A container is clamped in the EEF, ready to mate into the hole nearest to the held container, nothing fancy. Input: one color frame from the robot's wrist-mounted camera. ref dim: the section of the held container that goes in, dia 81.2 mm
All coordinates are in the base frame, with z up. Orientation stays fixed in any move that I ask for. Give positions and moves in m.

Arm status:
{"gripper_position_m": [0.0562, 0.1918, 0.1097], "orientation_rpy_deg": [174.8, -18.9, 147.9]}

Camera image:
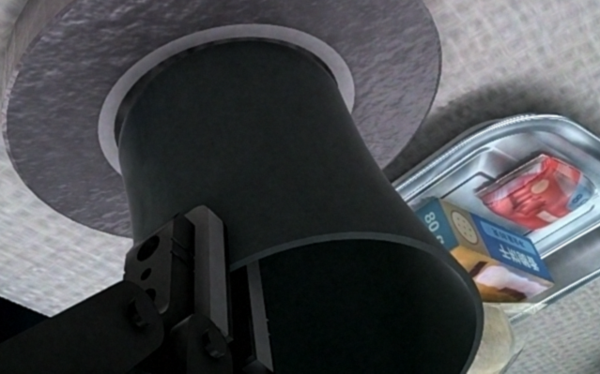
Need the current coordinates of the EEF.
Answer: [0.0562, 0.1918, 0.1097]
